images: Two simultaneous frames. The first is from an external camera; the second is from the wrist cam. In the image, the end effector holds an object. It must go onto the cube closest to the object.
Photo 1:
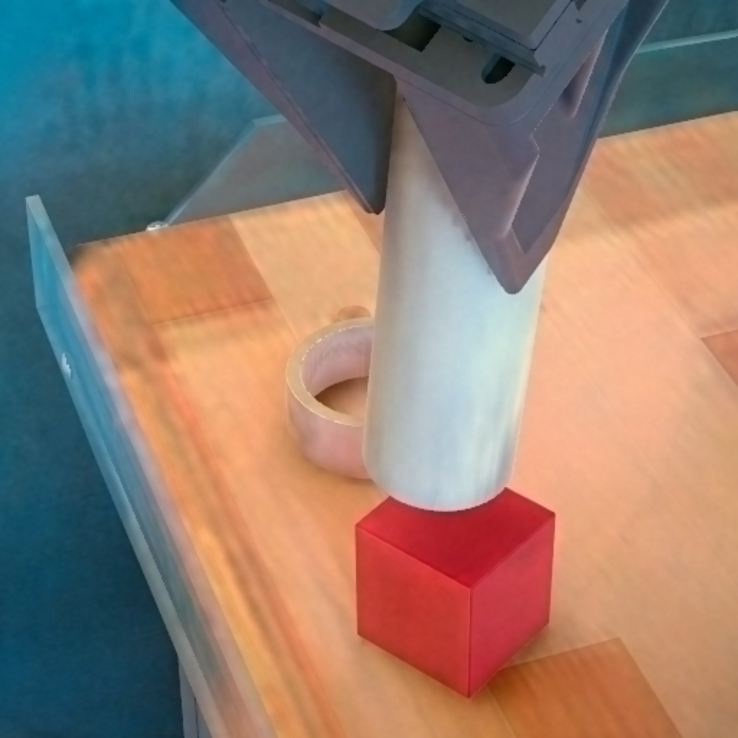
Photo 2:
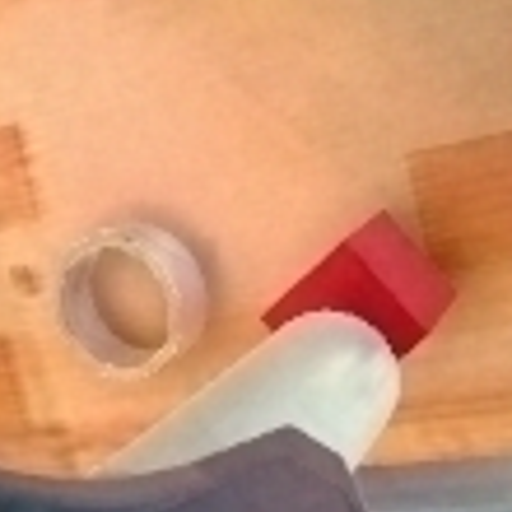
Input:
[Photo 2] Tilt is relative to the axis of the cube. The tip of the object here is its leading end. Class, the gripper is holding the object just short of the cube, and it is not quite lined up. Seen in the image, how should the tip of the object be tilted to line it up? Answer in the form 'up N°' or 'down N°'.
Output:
up 4°

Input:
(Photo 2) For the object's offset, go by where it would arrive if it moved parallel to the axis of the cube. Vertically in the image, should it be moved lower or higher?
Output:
Higher

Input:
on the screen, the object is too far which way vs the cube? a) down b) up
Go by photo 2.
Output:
a

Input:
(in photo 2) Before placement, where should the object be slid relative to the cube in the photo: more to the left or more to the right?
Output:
It should be slid more to the left.

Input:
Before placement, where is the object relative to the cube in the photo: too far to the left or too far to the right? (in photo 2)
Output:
It's too far to the right.

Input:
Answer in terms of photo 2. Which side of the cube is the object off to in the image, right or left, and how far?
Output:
Right, 4.4 mm

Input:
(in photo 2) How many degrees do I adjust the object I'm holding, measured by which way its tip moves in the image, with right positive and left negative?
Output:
3°

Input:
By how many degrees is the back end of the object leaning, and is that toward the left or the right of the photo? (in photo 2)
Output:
3°, toward the right.

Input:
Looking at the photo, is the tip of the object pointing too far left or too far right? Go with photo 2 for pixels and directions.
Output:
It's pointing too far left.
